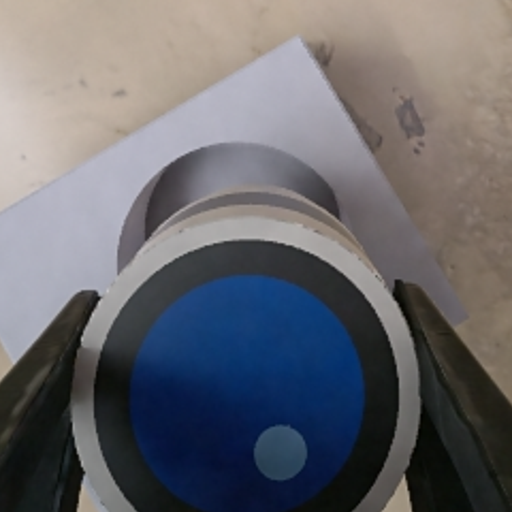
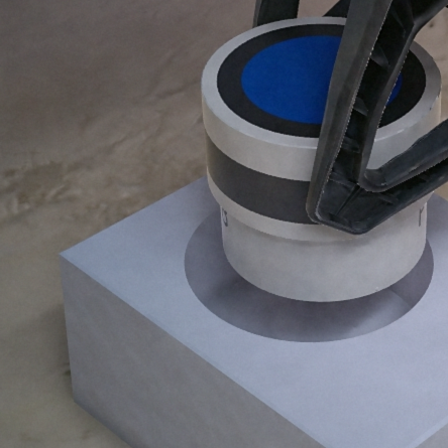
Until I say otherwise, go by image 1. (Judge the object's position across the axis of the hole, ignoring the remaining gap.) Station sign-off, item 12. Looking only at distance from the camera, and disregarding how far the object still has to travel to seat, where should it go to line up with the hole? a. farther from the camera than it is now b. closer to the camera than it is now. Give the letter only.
b
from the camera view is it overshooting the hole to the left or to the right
to the right
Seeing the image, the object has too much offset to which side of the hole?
The right
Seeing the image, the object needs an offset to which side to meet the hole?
The left
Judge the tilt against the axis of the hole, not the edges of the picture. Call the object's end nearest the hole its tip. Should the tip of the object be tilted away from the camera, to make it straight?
No
